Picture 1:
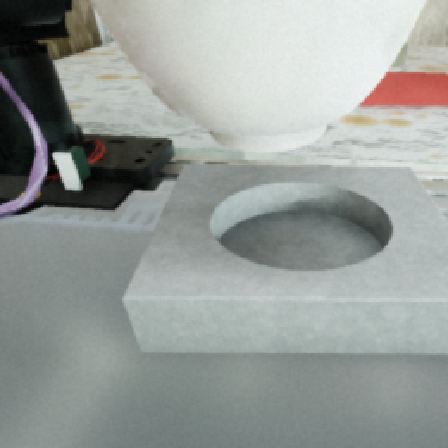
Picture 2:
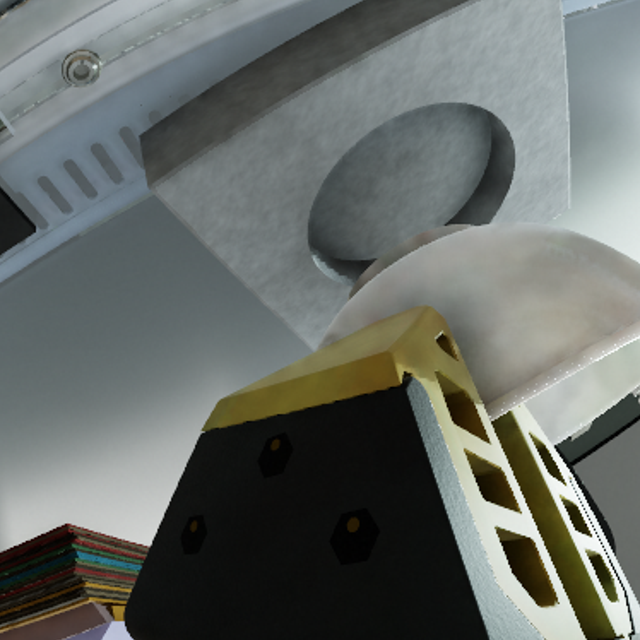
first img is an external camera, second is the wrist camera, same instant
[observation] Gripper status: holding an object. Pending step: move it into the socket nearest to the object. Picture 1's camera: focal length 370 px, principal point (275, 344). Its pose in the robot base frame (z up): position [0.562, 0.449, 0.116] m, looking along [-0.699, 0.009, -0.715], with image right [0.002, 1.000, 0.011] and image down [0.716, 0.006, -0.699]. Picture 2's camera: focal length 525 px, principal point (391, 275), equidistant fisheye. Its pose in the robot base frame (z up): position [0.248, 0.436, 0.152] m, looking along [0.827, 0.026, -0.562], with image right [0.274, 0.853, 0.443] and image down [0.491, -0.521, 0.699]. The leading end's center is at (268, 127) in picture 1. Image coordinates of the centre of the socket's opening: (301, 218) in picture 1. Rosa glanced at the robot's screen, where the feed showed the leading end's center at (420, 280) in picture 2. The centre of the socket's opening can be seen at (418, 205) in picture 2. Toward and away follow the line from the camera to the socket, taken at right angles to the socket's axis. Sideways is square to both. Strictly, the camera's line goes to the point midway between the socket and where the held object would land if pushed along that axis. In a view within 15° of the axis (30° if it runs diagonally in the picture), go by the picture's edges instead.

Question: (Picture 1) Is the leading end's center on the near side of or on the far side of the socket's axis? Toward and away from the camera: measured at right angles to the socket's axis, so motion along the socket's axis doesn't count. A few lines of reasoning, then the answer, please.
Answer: Picture 1: leading end at (268, 127), socket at (301, 218)
Picture 2: leading end at (420, 280), socket at (418, 205)
Let g be the gap along the axis, d the offset away from picture 1's camera, and s the offset to the right in picture 1
s ≈ -16.1 mm
In picture 1 it looks 36.5 mm out along the axis: 0.89 g + 0.45 d + 0.02 s = 36.5
In picture 2 it looks 18.5 mm out along the axis: 0.78 g - 0.61 d + 0.13 s = 18.5
Solving: g = 35.5 mm, d = 11.6 mm
Answer: far side
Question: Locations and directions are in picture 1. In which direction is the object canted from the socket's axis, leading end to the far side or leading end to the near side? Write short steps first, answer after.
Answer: If it were straight, the object would be seen about 75° from end-on
It's seen about 70° from end-on
Its rear end leans 75 - 70 = 5° to the near side, so its leading end points to the far side
Answer: far side
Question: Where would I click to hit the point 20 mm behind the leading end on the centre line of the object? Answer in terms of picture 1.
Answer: (265, 72)
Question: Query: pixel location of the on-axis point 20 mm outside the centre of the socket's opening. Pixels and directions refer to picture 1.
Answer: (303, 176)
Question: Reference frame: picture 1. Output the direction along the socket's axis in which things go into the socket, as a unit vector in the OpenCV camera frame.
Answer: [-0.01, 0.70, 0.72]
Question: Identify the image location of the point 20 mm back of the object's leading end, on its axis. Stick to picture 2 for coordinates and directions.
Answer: (452, 333)
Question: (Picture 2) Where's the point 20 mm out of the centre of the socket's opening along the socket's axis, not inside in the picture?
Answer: (446, 241)
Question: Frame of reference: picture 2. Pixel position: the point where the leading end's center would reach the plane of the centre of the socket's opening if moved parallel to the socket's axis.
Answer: (371, 207)
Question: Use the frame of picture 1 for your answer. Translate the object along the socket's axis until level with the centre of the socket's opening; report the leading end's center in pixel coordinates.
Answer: (268, 207)
